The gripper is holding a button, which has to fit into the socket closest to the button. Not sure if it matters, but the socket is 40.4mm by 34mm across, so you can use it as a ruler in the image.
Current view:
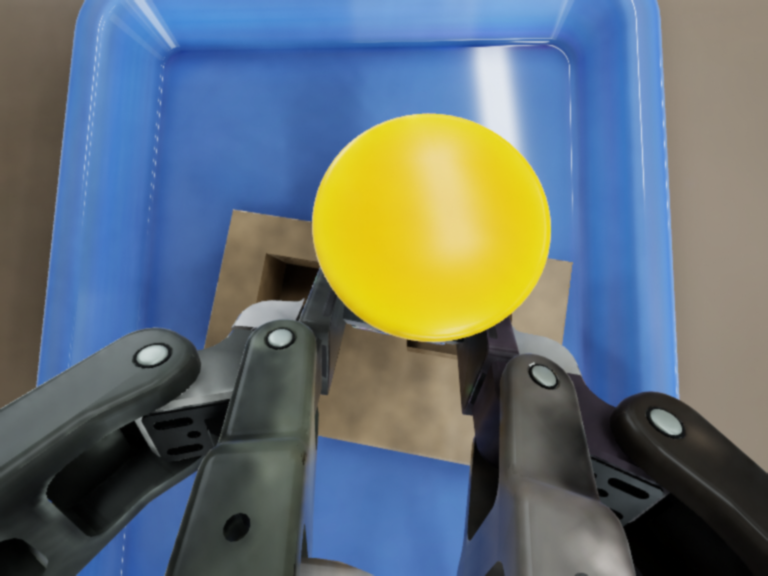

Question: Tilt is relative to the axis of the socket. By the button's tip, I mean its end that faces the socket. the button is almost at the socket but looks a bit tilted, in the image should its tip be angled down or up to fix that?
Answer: its tip should be angled up.

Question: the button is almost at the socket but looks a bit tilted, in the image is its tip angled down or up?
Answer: its tip is angled down.

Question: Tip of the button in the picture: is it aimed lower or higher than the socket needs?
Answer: lower

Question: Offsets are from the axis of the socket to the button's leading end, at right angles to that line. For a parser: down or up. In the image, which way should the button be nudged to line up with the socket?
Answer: down

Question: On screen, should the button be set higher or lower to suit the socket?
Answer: lower

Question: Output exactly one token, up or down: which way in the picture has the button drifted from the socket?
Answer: up

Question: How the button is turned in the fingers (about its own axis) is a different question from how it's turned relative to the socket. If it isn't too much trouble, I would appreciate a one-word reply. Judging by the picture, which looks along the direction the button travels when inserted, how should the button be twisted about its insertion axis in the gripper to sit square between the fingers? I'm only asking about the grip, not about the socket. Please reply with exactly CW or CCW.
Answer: CCW

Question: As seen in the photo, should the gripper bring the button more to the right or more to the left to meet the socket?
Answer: It should bring it more to the right.

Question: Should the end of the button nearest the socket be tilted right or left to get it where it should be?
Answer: right

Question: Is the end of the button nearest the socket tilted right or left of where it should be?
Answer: left
